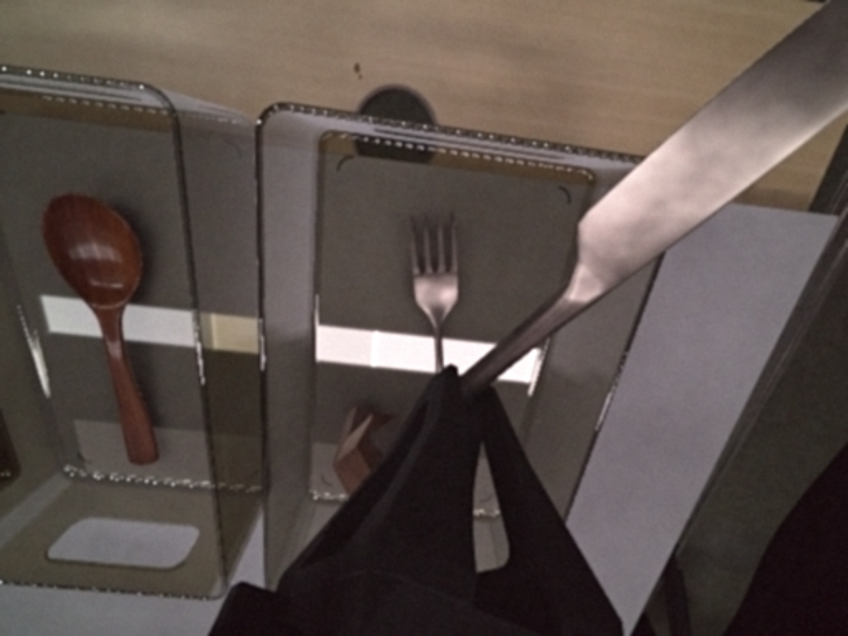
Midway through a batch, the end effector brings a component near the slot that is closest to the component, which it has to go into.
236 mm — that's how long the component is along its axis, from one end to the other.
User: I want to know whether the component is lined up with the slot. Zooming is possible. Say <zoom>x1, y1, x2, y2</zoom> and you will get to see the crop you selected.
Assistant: <zoom>290, 370, 460, 540</zoom>
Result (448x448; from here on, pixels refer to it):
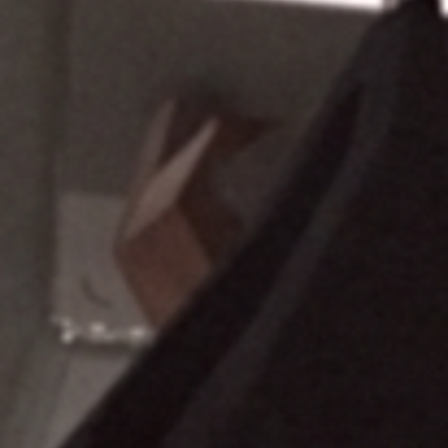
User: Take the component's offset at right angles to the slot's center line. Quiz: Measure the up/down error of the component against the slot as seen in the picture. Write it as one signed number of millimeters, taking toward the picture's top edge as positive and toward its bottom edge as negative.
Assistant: -1.6 mm
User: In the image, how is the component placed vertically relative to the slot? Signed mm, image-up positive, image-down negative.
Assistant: -1.6 mm
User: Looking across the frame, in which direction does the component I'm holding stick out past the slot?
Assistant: To the left.
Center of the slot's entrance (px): [270, 202]
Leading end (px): [250, 205]
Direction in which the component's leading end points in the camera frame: [-0.50, 0.58, 0.64]
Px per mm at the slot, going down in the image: 5.6
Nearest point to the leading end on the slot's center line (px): [275, 198]
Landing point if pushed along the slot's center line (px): [246, 209]
